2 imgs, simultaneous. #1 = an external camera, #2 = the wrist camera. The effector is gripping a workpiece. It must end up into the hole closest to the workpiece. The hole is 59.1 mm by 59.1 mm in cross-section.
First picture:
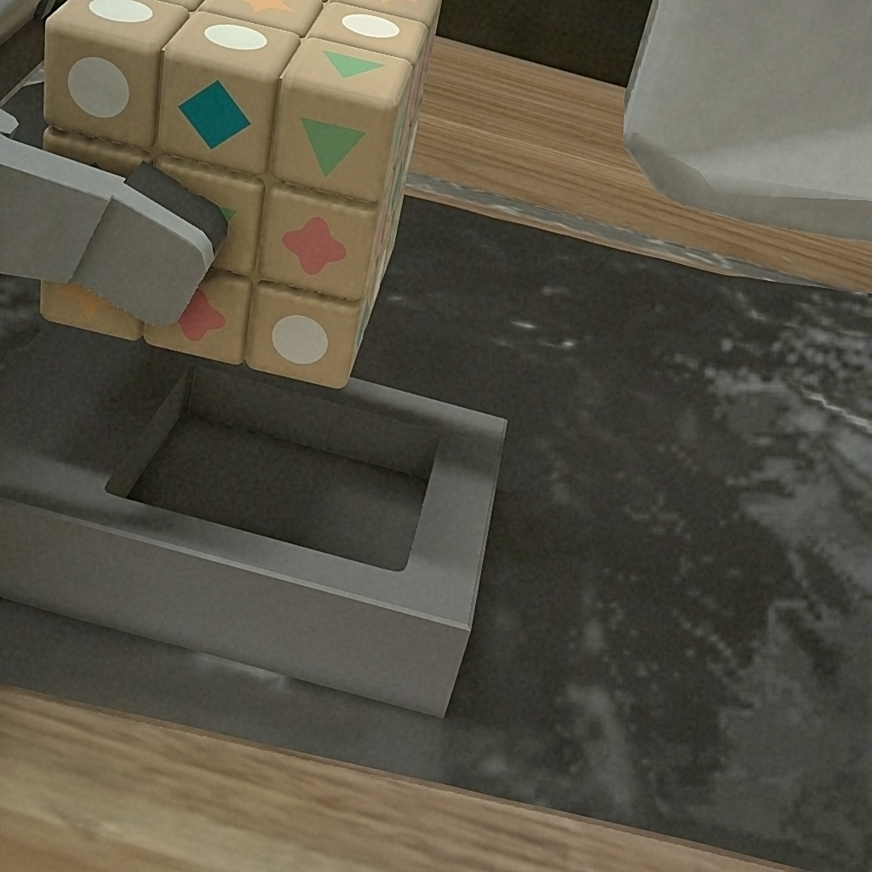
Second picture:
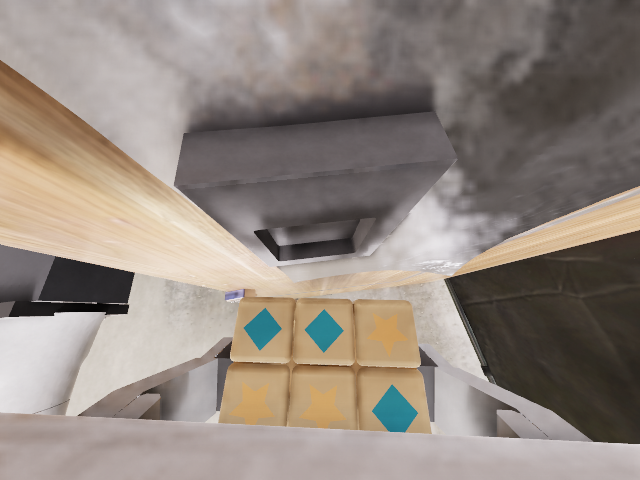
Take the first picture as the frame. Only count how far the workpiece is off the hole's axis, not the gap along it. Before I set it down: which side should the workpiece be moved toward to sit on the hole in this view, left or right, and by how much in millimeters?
Right, 17.7 millimeters
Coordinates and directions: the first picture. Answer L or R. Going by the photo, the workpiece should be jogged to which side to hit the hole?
R
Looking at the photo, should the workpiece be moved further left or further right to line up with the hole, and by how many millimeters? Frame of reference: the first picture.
Further right, 17.7 mm
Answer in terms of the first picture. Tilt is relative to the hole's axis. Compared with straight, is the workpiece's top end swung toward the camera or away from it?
The top end is swung toward the camera.
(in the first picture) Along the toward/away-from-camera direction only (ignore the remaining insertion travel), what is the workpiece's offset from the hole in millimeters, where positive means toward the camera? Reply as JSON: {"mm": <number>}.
{"mm": -3.1}
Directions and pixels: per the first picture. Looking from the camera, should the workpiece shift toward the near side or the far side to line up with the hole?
Near side
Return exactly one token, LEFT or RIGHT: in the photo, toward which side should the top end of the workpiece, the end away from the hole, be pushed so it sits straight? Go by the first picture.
RIGHT
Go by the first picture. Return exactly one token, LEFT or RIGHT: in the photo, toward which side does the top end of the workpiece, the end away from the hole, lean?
LEFT
